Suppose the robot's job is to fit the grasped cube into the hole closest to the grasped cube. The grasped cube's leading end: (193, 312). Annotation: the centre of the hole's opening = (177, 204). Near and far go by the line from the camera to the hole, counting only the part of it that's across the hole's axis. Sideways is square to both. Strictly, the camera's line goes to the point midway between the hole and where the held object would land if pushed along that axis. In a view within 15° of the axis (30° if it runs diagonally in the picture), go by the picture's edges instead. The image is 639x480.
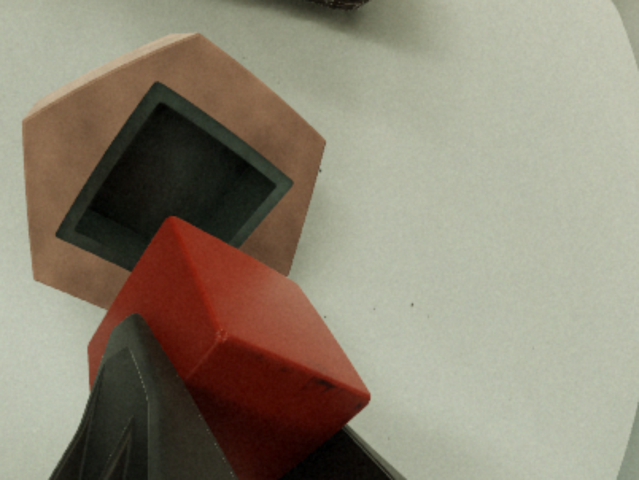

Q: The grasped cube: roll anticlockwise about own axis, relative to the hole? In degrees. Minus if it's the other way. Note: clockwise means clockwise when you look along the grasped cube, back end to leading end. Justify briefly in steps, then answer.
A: Across its leading end, its midline runs from (152, 366) to (241, 250)
Matched to the hole, that would run from (148, 365) to (245, 252)
So it's rolled about 4° anticlockwise
So: 4
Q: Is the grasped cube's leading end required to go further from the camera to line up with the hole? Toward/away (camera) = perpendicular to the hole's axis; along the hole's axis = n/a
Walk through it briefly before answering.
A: Leading end at (193, 312), hole at (177, 204)
Gap along the axis ≈ 29.0 mm
Pushed straight in, it lands at (175, 265)
Its miss has a component of 55.4 px further from the camera
Scale that way ≈ 2.46 px/mm
Offset = 55.4 / 2.46 = 22.5 mm
So: no
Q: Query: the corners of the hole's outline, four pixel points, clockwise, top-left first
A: (160, 100), (277, 185), (190, 288), (73, 230)
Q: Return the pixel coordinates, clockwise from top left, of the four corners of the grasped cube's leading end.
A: (168, 211), (298, 283), (209, 384), (85, 345)
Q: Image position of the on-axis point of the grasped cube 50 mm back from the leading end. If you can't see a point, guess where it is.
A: (239, 445)
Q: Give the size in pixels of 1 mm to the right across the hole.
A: 3.0
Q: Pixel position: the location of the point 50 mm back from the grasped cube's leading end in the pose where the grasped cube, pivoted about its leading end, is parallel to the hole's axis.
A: (241, 445)
